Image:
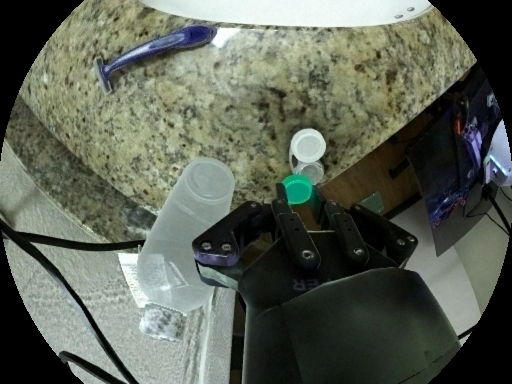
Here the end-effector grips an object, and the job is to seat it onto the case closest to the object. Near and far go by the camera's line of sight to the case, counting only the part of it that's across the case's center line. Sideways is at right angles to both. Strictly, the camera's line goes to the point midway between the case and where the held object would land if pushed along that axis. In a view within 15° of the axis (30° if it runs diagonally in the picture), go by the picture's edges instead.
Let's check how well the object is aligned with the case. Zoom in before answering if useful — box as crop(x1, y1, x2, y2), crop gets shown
crop(240, 120, 340, 220)
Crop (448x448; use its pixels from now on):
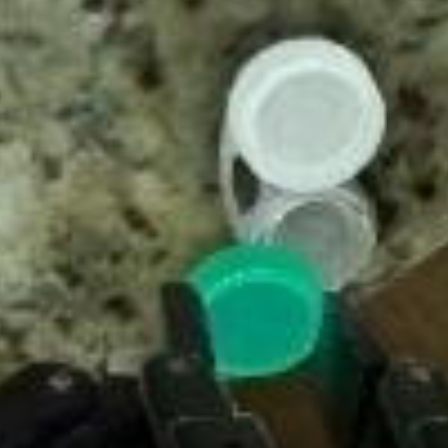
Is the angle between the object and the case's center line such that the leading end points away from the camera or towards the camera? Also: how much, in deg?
0°
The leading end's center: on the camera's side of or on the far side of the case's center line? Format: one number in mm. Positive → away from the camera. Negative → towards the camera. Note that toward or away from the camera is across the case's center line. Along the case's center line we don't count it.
1
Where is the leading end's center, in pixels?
(251, 301)
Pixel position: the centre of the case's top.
(316, 248)
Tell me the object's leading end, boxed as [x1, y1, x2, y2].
[179, 242, 321, 353]
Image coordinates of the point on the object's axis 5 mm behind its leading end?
(254, 316)
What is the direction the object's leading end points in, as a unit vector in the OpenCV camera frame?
[0.04, -0.66, 0.75]
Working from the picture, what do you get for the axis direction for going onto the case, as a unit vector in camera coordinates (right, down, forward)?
[0.02, -0.65, 0.76]
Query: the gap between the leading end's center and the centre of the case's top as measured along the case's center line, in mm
9
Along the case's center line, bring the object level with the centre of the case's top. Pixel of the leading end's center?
(244, 275)
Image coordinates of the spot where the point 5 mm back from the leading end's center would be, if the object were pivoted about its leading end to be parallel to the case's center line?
(254, 316)
